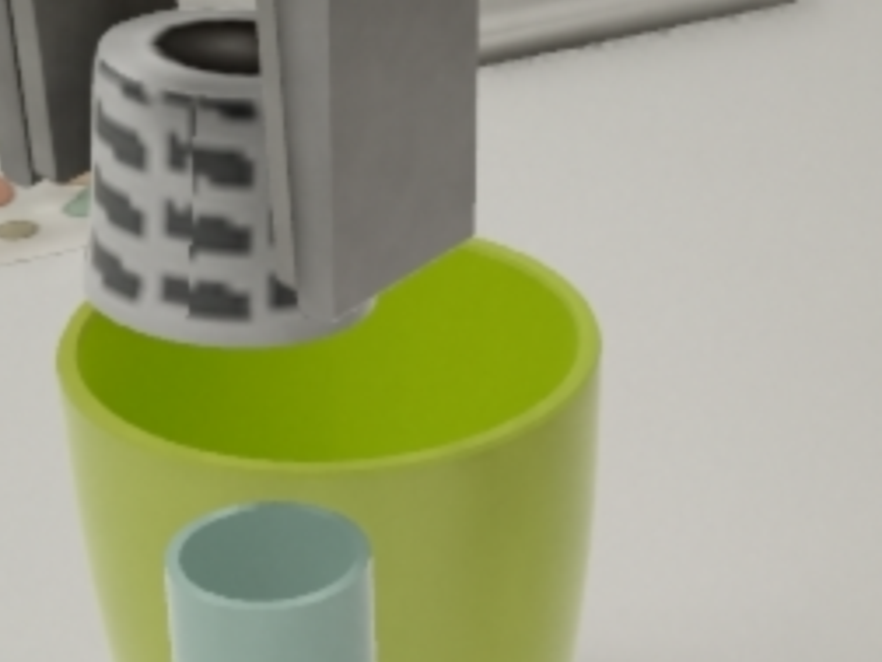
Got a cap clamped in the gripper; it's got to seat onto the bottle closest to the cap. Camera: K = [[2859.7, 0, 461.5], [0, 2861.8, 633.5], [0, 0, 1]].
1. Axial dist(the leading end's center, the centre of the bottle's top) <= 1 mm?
no
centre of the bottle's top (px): (267, 553)
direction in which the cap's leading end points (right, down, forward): [-0.07, 0.87, 0.50]
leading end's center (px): (229, 287)
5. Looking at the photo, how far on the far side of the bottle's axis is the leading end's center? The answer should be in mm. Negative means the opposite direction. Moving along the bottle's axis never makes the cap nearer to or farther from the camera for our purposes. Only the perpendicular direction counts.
6
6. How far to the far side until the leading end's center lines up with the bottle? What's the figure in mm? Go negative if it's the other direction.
-6
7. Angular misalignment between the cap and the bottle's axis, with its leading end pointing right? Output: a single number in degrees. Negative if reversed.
-5
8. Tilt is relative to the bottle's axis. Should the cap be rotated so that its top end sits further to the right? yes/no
no
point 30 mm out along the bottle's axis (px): (250, 272)
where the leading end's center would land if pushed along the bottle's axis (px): (245, 523)
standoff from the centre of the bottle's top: 26 mm
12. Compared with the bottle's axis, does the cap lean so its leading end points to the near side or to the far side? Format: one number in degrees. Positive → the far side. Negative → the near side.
-3
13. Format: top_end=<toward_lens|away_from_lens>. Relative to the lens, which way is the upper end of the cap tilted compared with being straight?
top_end=away_from_lens
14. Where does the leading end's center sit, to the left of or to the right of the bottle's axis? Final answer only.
left
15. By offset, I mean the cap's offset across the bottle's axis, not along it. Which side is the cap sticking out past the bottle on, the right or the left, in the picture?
left
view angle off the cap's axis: 67°
